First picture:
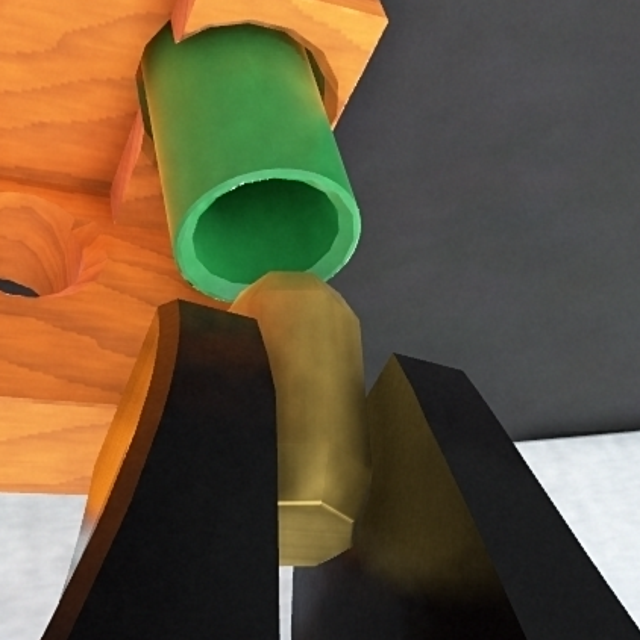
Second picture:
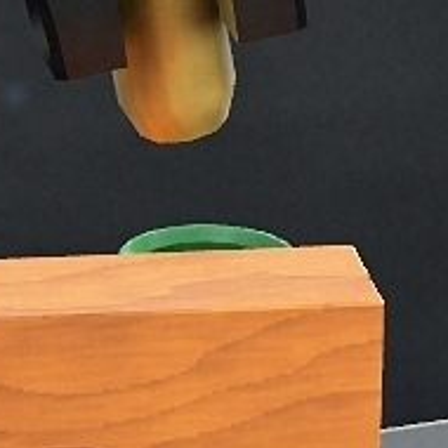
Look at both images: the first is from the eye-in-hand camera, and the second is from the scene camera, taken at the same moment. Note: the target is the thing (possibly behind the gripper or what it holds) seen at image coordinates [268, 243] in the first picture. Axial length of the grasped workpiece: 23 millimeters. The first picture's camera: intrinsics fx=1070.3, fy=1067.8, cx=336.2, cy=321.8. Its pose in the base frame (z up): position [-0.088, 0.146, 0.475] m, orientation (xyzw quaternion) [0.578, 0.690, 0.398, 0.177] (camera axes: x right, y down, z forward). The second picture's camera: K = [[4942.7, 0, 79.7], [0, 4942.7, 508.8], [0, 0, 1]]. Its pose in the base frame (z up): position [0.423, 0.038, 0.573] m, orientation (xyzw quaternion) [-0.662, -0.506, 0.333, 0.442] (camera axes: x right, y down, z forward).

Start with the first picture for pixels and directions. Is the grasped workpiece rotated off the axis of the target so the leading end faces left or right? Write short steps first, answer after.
Leading end at (289, 305)
20 mm back along its center line: (294, 501)
If it were straight, that would be at (341, 509)
The difference has a component of 43.6 px left
At about 13.92 px/mm, that's 43.6 / 13.92 = 3.1 mm
Its tail end leans asin(3.1 / 20) = 9° that way, so its leading end points right
=> Right
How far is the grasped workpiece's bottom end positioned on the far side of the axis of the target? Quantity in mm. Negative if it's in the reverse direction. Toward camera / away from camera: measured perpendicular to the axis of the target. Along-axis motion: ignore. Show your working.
The first picture: leading end at (289, 305), target at (268, 243)
The second picture: leading end at (184, 128), target at (208, 254)
Let g be the gap along the axis, d the offset away from the first picture's camera, and s the offset to the right in the first picture
s ≈ 0.5 mm
In the first picture it looks 5.5 mm out along the axis: 0.73 g + 0.69 d = 5.5
In the second picture it looks 12.5 mm out along the axis: 0.94 g - 0.26 d + 0.22 s = 12.5
Solving: g = 11.9 mm, d = -4.6 mm
=> -4.6
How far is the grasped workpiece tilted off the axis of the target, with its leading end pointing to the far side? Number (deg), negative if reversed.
+6
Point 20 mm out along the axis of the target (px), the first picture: (311, 413)
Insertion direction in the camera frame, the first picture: [-0.22, -0.75, 0.62]
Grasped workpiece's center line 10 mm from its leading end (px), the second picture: (166, 33)
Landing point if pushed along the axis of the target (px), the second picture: (182, 241)
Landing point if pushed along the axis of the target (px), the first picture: (265, 208)
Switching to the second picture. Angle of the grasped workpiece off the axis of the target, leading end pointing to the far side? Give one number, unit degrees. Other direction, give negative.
+1
